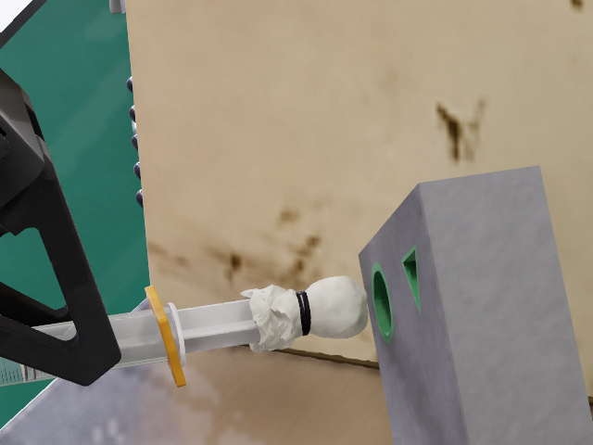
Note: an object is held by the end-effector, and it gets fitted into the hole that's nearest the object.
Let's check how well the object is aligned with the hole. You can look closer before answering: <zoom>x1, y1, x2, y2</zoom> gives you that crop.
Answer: <zoom>140, 125, 460, 445</zoom>
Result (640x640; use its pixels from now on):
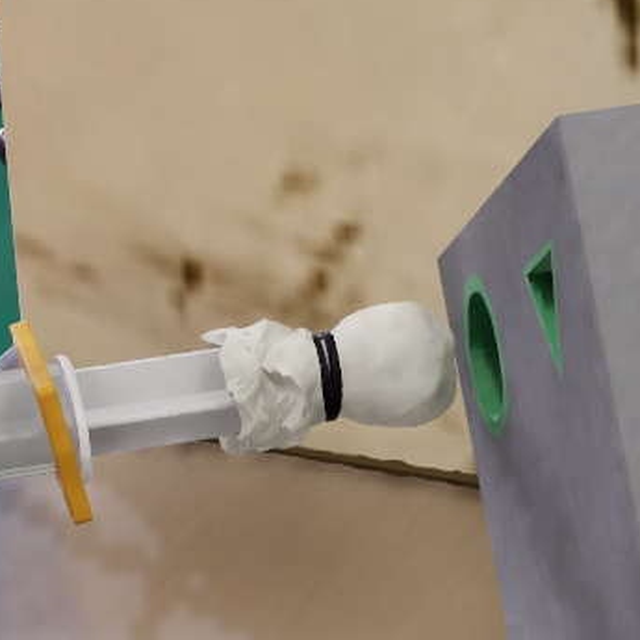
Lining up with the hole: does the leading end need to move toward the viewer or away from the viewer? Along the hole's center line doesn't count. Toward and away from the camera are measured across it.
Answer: toward
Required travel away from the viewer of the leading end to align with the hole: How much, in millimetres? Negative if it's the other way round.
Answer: -5.6
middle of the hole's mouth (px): (485, 357)
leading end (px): (453, 359)
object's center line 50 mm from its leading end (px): (132, 408)
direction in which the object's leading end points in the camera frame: [0.97, -0.14, 0.18]
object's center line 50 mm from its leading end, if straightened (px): (132, 409)
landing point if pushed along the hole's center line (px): (476, 355)
